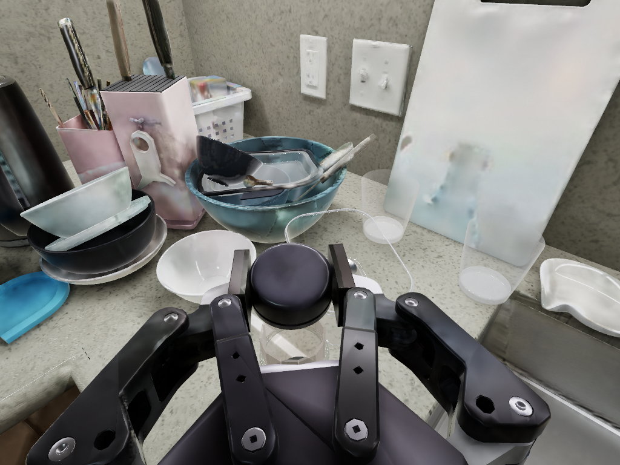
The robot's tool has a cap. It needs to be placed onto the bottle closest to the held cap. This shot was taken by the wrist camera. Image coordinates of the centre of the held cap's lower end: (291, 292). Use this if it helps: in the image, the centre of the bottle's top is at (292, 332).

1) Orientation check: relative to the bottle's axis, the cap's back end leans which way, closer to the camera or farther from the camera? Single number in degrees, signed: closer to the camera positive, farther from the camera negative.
11
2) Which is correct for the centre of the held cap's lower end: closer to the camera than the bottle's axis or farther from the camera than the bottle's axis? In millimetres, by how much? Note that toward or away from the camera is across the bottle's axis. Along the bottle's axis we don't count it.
Farther, 6 mm
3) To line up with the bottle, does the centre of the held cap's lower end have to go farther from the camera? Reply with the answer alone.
No
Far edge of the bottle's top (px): (291, 307)
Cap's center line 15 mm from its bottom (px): (291, 275)
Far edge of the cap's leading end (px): (289, 260)
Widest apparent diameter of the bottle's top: 67 px
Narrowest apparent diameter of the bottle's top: 55 px
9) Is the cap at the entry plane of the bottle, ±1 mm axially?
No
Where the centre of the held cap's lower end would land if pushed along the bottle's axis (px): (293, 323)
